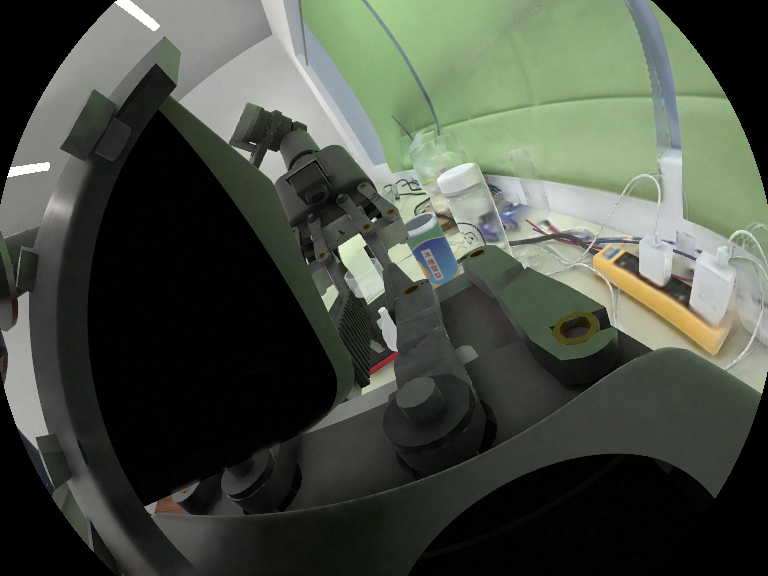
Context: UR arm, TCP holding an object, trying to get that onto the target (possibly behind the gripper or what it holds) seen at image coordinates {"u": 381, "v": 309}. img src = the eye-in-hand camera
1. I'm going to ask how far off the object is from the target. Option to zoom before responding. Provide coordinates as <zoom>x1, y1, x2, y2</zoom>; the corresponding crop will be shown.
<zoom>340, 240, 440, 340</zoom>
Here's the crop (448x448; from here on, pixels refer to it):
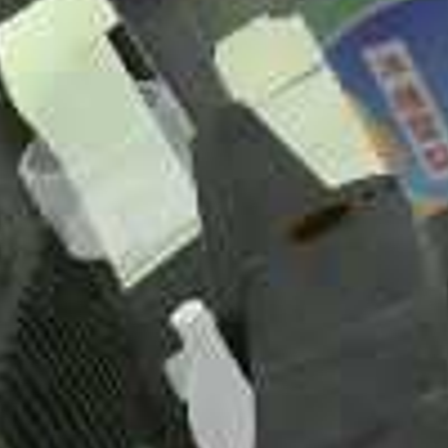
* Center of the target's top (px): [186, 312]
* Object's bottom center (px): [159, 243]
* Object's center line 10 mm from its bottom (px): [120, 176]
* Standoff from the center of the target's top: 13.4 mm
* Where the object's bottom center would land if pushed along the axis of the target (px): [214, 324]
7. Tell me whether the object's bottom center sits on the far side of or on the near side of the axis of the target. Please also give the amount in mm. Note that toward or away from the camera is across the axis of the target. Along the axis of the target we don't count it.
6.4 mm to the near side
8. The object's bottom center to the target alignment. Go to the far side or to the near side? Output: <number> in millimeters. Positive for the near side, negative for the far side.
-6.4
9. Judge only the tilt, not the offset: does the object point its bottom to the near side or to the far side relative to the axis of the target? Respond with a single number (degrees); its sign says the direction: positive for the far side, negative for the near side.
1
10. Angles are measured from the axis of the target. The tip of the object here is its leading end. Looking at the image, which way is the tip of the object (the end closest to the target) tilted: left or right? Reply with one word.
left
